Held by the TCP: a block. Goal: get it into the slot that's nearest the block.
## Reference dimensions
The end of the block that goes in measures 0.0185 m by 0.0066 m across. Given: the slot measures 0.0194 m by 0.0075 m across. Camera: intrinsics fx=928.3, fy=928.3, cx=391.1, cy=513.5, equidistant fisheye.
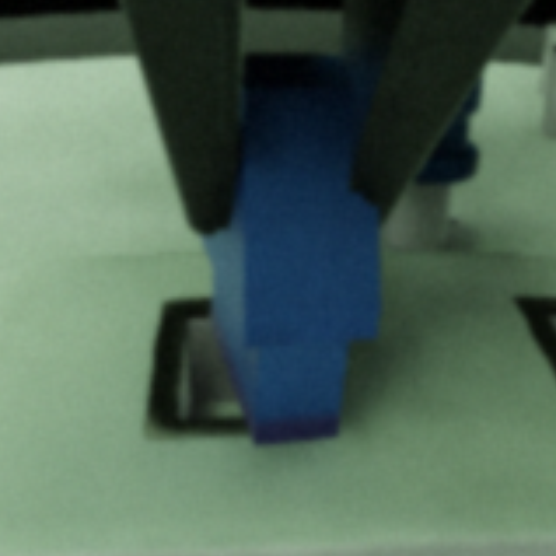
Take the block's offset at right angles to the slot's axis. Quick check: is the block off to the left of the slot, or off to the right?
It's off to the right.
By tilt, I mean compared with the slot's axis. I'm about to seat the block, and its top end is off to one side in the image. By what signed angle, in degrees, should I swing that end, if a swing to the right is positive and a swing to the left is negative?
-3°
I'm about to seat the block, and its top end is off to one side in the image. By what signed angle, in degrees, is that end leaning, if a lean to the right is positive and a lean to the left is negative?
3°
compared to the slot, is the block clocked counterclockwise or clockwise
counterclockwise
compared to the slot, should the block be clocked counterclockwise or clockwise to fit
clockwise
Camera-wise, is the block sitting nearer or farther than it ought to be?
nearer
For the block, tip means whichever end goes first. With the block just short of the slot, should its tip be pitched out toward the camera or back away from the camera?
Out toward the camera
